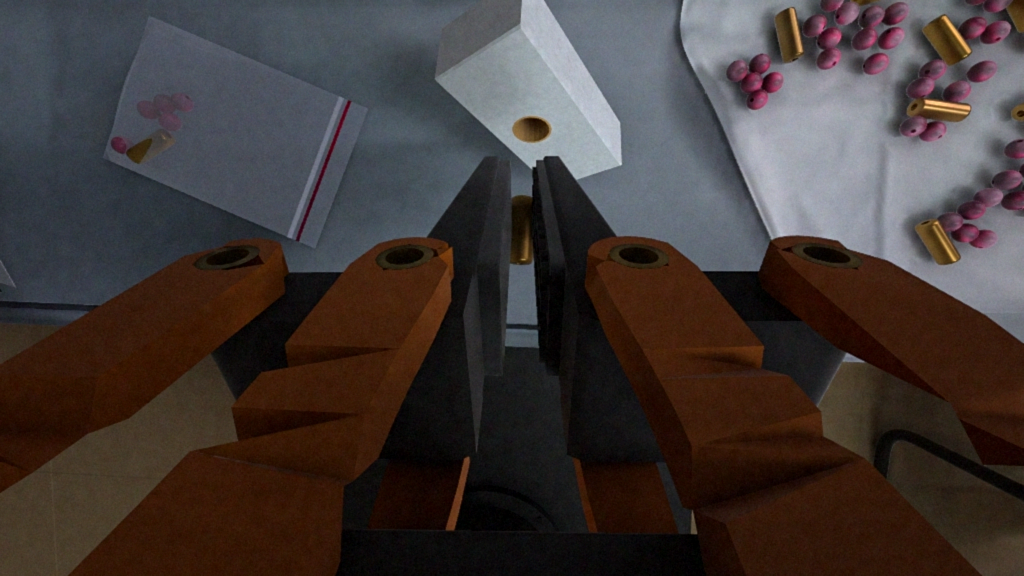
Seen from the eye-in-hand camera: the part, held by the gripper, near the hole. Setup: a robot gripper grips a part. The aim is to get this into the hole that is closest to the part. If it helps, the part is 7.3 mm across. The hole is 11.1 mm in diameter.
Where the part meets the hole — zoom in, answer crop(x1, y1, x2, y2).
crop(400, 40, 650, 290)
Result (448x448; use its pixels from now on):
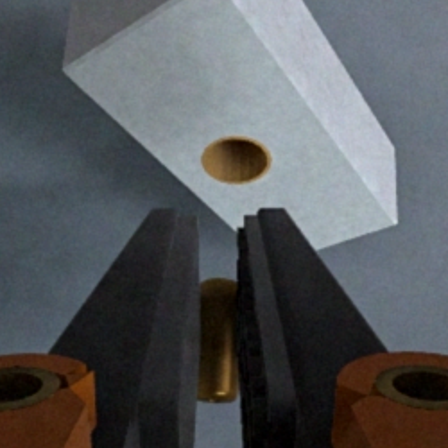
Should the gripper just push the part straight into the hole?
No. Swing the part's back end 14° toward the camera, pivoting on its leading end. Move the part 1.7 mm right and 2.9 mm away from the camera. Then slide it straight in.
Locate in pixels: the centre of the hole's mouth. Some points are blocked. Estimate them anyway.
[236, 161]
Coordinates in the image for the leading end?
[220, 282]
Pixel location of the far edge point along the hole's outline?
[235, 182]
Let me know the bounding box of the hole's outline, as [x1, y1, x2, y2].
[205, 139, 267, 181]
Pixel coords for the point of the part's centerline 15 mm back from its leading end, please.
[216, 373]
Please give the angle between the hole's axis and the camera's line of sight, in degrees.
50°
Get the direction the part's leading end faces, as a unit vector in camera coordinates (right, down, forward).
[0.04, -1.00, 0.06]
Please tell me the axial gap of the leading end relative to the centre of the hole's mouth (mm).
26.3 mm
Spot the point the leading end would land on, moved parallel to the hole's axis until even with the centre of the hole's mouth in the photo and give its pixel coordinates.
[227, 149]
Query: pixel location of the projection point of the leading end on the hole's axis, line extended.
[230, 292]
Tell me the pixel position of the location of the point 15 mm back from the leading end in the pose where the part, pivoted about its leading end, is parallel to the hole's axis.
[216, 367]
